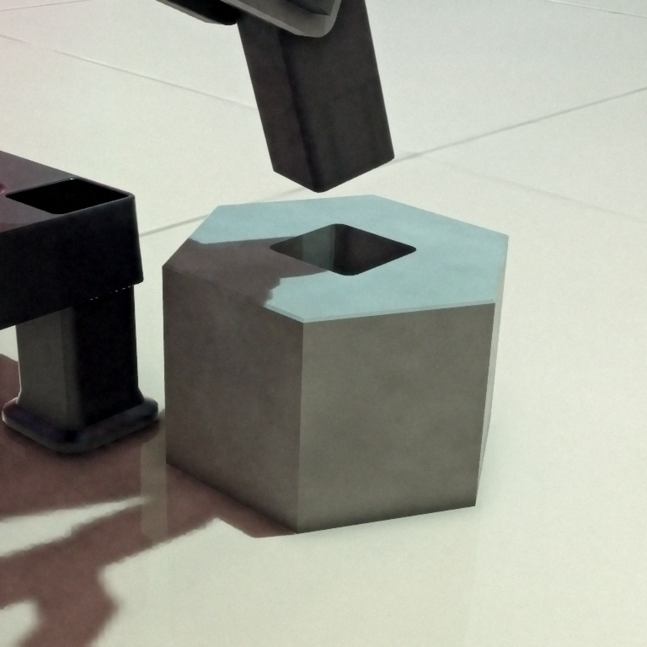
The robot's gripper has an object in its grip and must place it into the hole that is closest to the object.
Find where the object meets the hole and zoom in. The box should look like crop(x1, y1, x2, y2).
crop(130, 0, 530, 400)
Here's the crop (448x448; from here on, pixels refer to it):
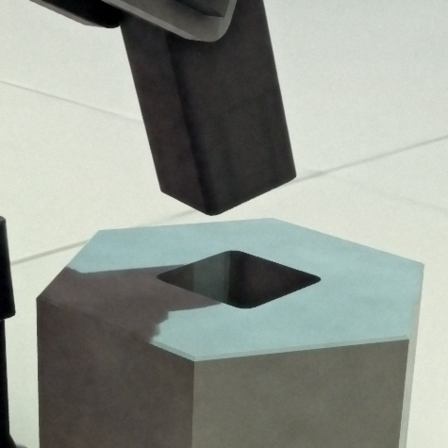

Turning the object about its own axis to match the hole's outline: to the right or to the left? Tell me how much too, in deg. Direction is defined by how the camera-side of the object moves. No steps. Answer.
16 degrees right

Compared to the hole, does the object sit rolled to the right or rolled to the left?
left

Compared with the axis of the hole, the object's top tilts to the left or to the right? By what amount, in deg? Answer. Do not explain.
13 degrees left

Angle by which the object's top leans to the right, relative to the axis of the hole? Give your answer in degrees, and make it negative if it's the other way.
-13

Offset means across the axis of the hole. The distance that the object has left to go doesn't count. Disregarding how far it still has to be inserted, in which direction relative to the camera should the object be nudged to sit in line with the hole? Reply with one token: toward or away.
away

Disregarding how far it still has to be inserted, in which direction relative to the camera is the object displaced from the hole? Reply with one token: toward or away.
toward

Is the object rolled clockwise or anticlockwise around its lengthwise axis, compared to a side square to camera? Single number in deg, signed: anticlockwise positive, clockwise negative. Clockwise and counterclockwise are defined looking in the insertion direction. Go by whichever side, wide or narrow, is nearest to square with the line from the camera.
+28

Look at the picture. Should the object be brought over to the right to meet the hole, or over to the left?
right

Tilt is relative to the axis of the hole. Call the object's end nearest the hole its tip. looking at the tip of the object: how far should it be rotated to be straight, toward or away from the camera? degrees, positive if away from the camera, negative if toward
-8°

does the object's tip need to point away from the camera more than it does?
no
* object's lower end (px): (228, 184)
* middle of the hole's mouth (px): (239, 278)
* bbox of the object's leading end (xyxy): [156, 152, 301, 218]
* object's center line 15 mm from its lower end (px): (212, 114)
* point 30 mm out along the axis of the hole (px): (245, 136)
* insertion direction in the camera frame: [-0.03, 0.91, 0.41]
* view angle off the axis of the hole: 69 degrees
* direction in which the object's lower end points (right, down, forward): [0.20, 0.84, 0.51]

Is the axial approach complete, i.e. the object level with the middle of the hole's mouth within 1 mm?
no
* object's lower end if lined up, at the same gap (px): (243, 179)
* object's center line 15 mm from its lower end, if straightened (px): (230, 109)
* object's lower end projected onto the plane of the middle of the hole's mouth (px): (224, 283)
